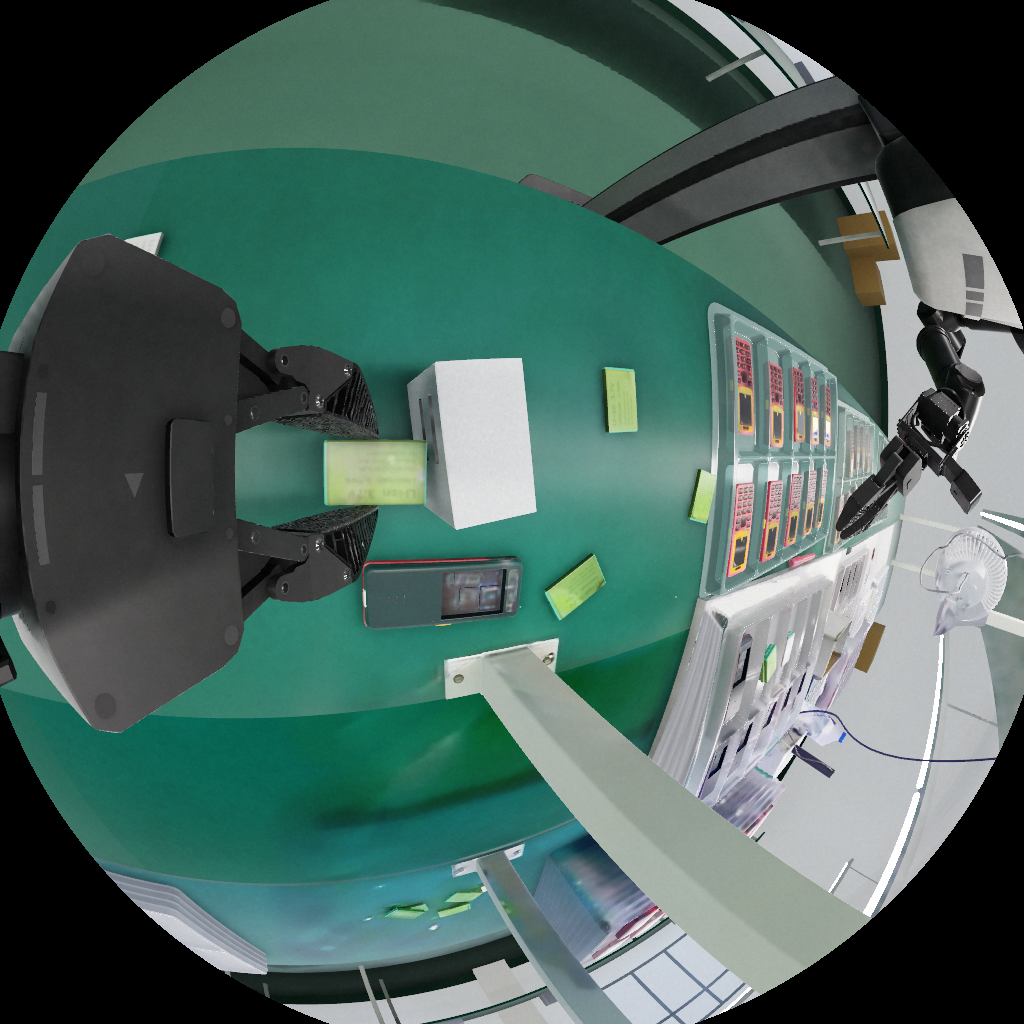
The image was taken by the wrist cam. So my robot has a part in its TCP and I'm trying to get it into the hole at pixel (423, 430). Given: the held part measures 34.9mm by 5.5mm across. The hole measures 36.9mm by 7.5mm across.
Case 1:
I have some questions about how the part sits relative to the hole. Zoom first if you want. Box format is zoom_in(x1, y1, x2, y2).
zoom_in(290, 330, 560, 600)
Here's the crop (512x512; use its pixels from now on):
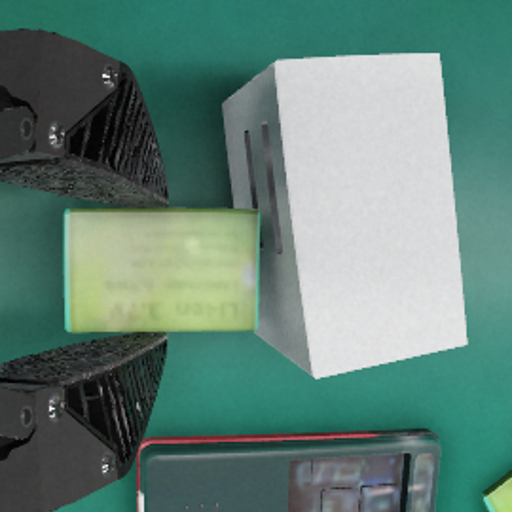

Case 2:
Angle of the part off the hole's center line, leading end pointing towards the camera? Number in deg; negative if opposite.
7

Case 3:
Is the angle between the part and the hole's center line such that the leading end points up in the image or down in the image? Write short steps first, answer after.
Leading end at [258, 270]
50 mm back along its center line: [85, 270]
If it were straight, that would be at [86, 302]
The difference has a component of 30.6 px up in the image
At about 3.6 px/mm, that's 30.6 / 3.6 = 8.5 mm
Its back end leans asin(8.5 / 50) = 10° that way, so its leading end points down in the image
Answer: down

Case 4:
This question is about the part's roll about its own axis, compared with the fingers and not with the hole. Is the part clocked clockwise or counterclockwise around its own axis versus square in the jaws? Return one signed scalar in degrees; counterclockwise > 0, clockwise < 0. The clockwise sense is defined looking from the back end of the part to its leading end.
-5

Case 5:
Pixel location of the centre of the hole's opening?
[253, 190]

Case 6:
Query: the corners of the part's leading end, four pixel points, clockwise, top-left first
[259, 208], [261, 209], [258, 331], [256, 328]

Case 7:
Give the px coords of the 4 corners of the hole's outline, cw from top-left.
[243, 131], [248, 129], [263, 250], [258, 249]

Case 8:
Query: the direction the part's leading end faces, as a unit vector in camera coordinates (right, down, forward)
[0.95, -0.01, 0.32]

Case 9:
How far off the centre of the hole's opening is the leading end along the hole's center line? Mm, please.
4.6 mm

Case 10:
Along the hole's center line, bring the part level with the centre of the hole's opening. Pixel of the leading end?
[273, 267]
